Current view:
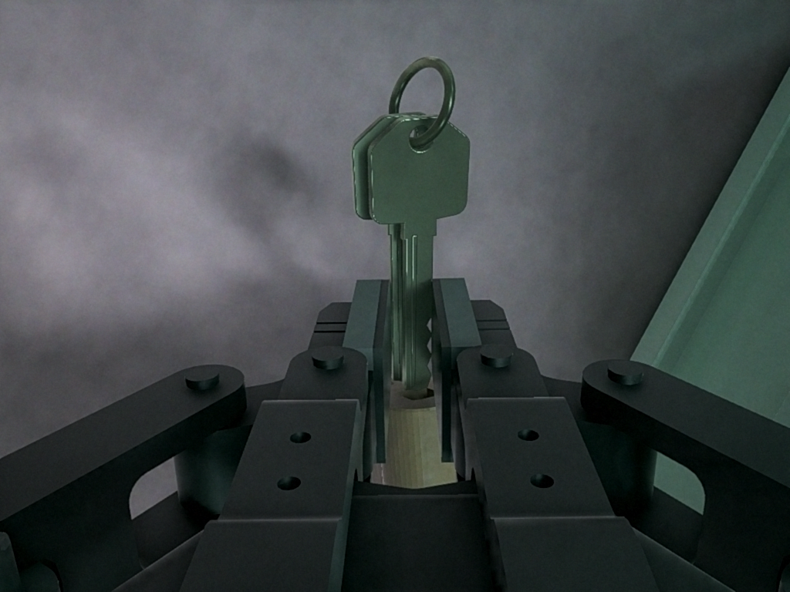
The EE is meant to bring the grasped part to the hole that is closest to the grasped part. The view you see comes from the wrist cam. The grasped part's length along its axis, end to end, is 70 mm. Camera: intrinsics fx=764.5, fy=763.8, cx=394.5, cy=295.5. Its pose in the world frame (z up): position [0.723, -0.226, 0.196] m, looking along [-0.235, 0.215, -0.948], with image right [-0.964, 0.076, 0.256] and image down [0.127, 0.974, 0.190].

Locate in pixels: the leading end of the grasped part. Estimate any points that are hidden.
(409, 384)
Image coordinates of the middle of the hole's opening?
(418, 393)
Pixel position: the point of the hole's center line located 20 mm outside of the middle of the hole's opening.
(412, 306)
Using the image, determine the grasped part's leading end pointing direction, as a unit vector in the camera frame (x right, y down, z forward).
[0.01, 0.89, 0.45]
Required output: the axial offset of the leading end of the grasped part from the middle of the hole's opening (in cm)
0.2
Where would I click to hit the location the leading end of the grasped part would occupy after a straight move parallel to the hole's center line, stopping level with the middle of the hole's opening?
(410, 393)
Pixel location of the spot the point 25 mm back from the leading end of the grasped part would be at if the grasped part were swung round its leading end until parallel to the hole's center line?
(401, 274)
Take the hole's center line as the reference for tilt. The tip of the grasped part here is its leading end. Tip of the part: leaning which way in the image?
Left
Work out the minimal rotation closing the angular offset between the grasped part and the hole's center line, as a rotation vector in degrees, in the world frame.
[15, 0, 0]
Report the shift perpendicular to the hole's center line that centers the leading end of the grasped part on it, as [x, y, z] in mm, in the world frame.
[-1.7, 0.0, 0.6]
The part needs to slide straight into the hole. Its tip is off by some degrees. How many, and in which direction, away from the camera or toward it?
14.5 degrees, away from the camera.
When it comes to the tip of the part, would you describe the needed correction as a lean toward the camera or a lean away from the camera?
Toward
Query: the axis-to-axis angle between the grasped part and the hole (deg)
15.0
